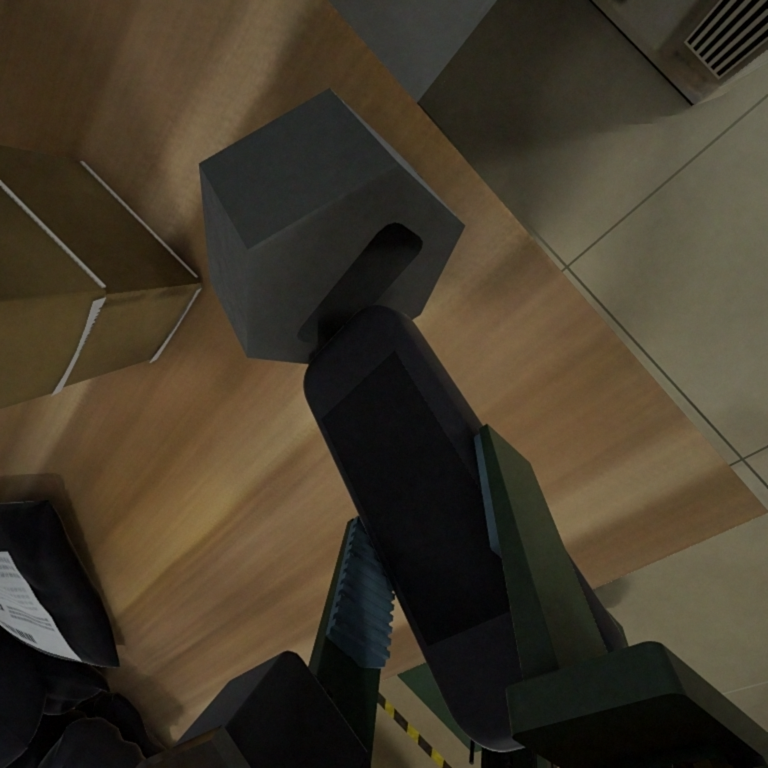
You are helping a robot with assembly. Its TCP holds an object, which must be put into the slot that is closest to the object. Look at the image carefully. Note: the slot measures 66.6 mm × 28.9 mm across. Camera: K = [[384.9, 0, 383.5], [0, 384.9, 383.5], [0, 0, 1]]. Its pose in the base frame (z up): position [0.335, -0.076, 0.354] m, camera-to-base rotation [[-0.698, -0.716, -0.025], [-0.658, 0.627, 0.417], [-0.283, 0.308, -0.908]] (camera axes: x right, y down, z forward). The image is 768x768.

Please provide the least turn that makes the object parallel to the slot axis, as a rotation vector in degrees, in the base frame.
[1, -3, 2]

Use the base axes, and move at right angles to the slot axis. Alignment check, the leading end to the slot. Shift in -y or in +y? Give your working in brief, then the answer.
Move right ≈ 16.7 mm, along [-0.19, -0.90, -0.38]
Move away from the camera ≈ -20.2 mm, along [-0.40, 0.43, -0.81]
y: 16.7 × -0.9 + -20.2 × 0.43 = -23.7 mm
Final answer: -y

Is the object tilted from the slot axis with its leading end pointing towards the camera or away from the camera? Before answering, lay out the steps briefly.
Leading end at [345, 338]
50 mm back along its center line: [393, 426]
If it were straight, that would be at [399, 424]
The difference has a component of 0.9 px towards the camera
At about 0.67 px/mm, that's 0.9 / 0.67 = 1.3 mm
Its rear end leans asin(1.3 / 50) = 1° that way, so its leading end points away from the camera
Final answer: Away

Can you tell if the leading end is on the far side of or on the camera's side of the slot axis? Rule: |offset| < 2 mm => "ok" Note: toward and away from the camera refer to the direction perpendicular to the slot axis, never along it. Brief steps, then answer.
Leading end at [345, 338], slot at [358, 291]
Gap along the axis ≈ 3.6 mm
Pushed straight in, it lands at [341, 333]
Its miss has a component of 25.1 px away from the camera
Scale that way ≈ 1.24 px/mm
Offset = 25.1 / 1.24 = 20.2 mm
Final answer: Far side

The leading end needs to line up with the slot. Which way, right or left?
Right

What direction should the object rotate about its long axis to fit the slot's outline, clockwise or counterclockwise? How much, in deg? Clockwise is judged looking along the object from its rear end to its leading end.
1° counterclockwise

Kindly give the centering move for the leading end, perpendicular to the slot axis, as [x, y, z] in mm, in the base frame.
[5.0, -23.7, 10.0]

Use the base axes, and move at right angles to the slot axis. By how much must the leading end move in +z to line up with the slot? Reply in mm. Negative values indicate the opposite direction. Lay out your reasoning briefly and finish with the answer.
Move right ≈ 16.7 mm, along [-0.19, -0.90, -0.38]
Move away from the camera ≈ -20.2 mm, along [-0.40, 0.43, -0.81]
z: 16.7 × -0.38 + -20.2 × -0.81 = 10.0 mm
Final answer: +10.0

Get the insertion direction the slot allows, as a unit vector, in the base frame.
[0.90, 0.00, -0.44]

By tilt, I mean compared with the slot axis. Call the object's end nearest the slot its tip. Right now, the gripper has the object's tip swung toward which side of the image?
Right

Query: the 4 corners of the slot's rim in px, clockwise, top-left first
[390, 216], [428, 242], [335, 347], [290, 339]
